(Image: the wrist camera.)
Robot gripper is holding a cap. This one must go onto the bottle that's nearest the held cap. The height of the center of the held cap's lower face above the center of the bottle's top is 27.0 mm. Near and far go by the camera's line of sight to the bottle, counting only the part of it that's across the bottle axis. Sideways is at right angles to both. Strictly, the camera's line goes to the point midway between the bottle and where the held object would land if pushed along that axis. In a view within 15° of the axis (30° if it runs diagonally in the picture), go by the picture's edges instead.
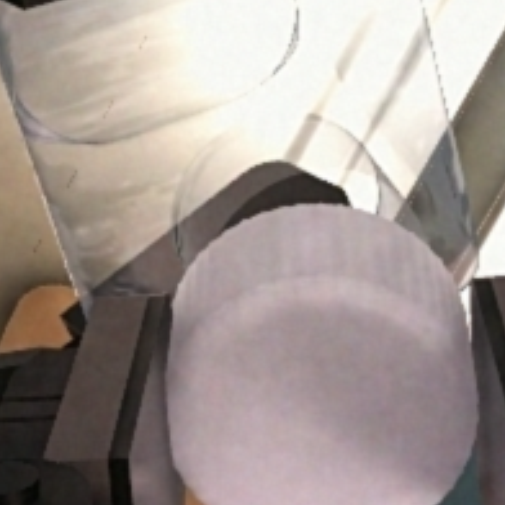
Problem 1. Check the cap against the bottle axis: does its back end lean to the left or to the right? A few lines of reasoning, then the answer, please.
Leading end at [317, 336]
10 mm back along its center line: [318, 390]
If it were straight, that would be at [347, 389]
The difference has a component of 25.8 px to the left
At about 10.78 px/mm, that's 25.8 / 10.78 = 2.4 mm
Its back end leans asin(2.4 / 10) = 14° that way, so its leading end points to the right
Answer: Left
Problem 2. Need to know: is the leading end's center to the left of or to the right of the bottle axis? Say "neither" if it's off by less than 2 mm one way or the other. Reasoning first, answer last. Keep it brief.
Leading end at [317, 336], bottle at [276, 211]
Gap along the axis ≈ 27.0 mm
Pushed straight on, it lands at [248, 217]
Its miss has a component of 26.8 px to the left
Scale that way ≈ 9.02 px/mm
Offset = 26.8 / 9.02 = 3.0 mm
Answer: Left
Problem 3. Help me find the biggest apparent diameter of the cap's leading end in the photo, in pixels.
301
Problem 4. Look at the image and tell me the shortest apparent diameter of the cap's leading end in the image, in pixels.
261
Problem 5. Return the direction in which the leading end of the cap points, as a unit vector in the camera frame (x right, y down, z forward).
[0.04, -0.39, 0.92]
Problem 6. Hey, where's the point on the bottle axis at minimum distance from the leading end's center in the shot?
[348, 328]
